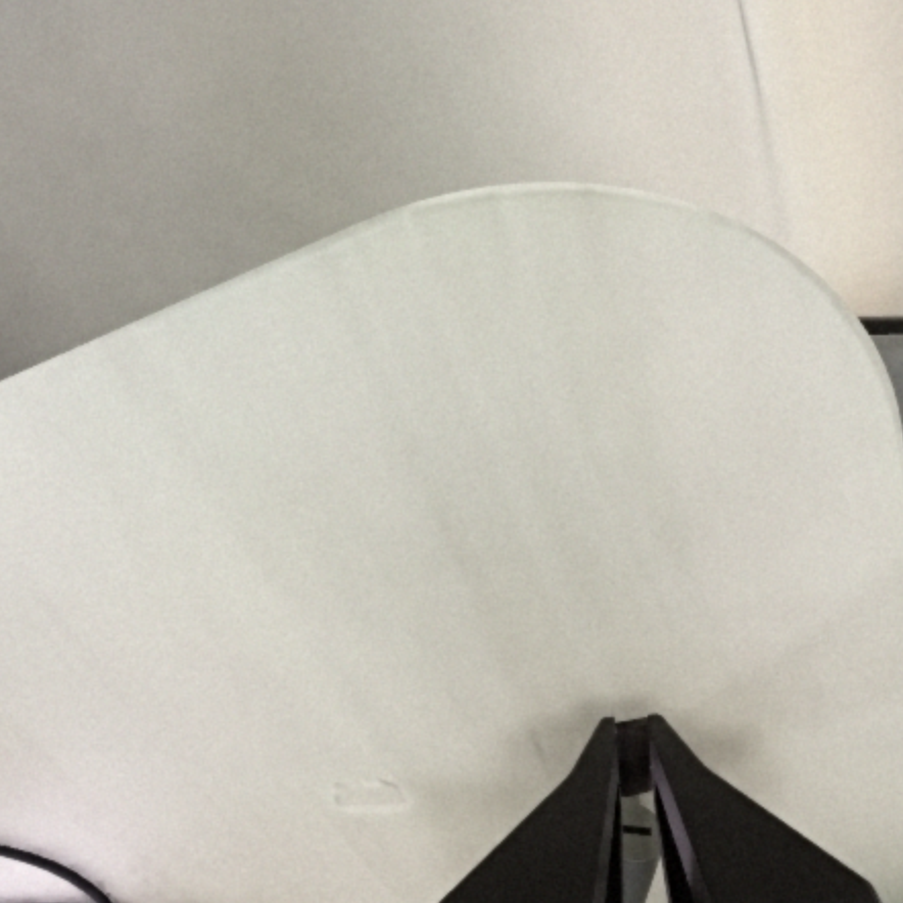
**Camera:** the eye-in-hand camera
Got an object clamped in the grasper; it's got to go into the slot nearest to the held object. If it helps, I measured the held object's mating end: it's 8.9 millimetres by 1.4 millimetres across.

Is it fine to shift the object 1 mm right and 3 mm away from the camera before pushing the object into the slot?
No. Swing the object's rear end 17° right and 4° towards the camera, pivoting on its leading end. Twist it 9° clockwise, as seen from its rear end. Then make that move, and guide it straight in.
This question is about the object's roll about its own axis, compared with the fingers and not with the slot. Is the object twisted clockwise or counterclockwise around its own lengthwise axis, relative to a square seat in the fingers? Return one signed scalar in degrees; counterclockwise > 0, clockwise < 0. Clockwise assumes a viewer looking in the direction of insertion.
9
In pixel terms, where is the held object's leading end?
(636, 793)
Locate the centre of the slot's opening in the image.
(632, 829)
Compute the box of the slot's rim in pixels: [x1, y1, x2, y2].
[612, 823, 651, 836]
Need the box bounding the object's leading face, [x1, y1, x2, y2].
[618, 788, 654, 798]
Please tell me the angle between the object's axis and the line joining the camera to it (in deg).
49
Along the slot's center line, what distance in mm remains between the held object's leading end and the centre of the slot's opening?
16 mm
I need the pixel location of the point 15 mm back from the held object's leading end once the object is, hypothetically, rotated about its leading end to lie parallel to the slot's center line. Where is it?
(649, 747)
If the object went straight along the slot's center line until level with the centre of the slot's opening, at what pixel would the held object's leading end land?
(624, 837)
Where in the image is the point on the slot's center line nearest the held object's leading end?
(644, 786)
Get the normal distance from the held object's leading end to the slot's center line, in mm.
3
